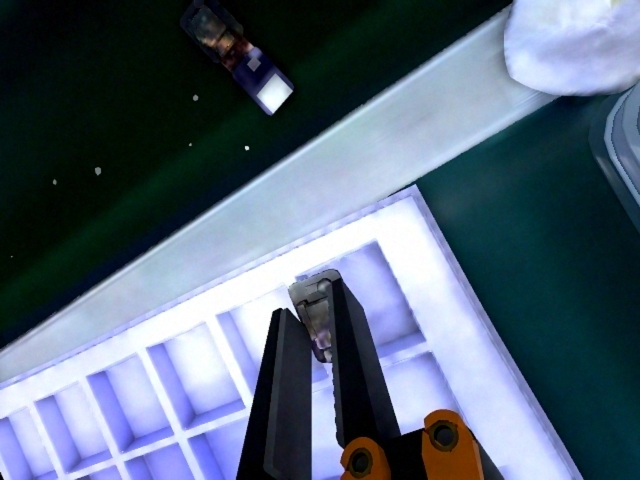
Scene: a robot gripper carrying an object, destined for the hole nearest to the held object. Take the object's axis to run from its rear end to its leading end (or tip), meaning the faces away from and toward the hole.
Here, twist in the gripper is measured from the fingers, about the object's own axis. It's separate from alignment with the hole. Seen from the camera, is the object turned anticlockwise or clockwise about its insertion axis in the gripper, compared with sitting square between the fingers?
Clockwise

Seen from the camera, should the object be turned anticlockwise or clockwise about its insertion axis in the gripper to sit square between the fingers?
Anticlockwise

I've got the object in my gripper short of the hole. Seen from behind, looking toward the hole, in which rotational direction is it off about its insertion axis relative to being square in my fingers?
Clockwise

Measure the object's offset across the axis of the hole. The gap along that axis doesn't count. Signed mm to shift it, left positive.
-11.0 mm

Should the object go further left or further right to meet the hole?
right

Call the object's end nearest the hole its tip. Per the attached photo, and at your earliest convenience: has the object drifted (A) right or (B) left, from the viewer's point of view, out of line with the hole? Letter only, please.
B

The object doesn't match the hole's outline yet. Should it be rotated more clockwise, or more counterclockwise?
It should be rotated more counterclockwise.
